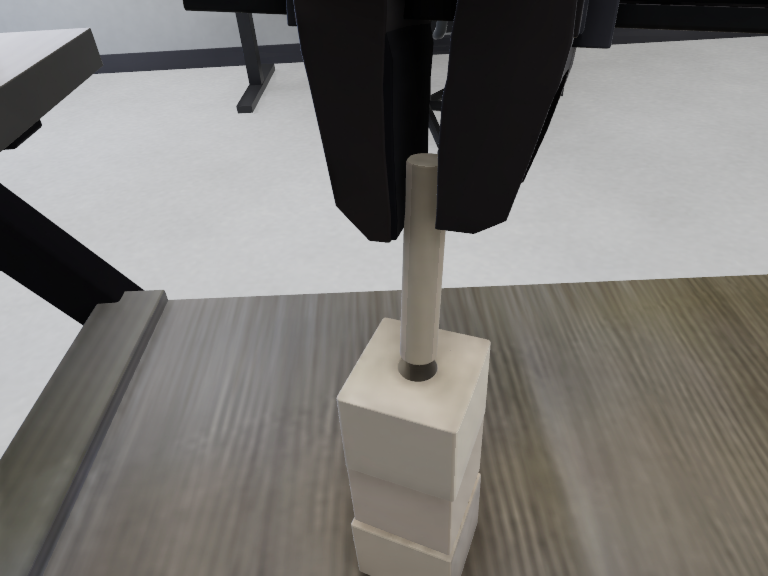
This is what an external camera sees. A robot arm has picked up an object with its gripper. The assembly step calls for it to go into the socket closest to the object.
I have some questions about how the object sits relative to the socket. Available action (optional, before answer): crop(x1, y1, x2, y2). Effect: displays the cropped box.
crop(300, 250, 480, 430)
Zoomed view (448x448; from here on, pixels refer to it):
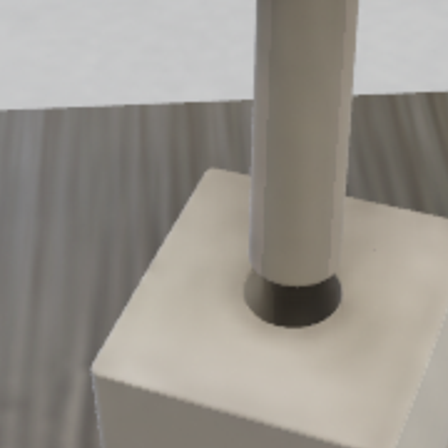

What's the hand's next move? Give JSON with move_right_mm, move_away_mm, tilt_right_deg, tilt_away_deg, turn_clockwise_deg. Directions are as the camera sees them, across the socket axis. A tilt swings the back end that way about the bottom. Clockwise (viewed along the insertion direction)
{"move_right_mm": -0.2, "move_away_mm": 0.4, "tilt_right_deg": -4, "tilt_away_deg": -8, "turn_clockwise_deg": 0}
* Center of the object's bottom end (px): (294, 260)
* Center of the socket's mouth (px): (292, 290)
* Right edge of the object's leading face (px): (340, 262)
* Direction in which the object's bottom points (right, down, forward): [-0.01, 0.87, 0.50]
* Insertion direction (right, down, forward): [0.06, 0.79, 0.61]
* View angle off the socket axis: 45°
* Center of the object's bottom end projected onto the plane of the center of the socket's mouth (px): (295, 292)
